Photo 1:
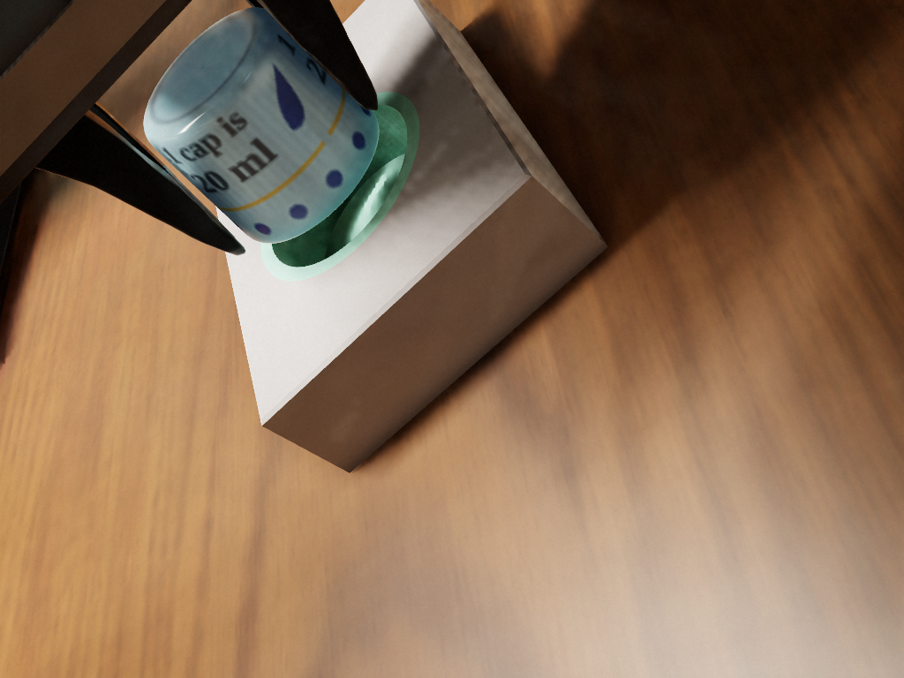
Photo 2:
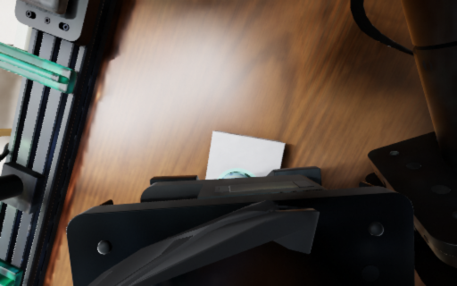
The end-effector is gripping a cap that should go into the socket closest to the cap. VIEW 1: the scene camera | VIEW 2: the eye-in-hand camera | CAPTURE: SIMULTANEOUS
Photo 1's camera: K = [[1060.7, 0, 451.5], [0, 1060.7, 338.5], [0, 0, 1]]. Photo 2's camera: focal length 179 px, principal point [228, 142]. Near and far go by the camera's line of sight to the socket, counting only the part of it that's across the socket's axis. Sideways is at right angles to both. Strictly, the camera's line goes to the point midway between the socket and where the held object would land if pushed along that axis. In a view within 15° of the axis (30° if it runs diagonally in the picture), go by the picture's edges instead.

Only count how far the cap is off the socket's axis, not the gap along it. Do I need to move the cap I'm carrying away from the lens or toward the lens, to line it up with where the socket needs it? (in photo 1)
I need to move it toward the lens.
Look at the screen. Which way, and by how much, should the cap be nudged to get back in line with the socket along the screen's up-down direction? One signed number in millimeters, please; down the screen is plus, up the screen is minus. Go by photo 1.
-1.4 mm
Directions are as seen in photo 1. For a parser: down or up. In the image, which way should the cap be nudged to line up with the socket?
up
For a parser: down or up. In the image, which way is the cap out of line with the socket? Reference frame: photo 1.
down
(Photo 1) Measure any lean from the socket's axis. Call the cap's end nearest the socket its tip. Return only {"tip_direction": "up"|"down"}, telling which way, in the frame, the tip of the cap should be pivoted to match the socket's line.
{"tip_direction": "up"}
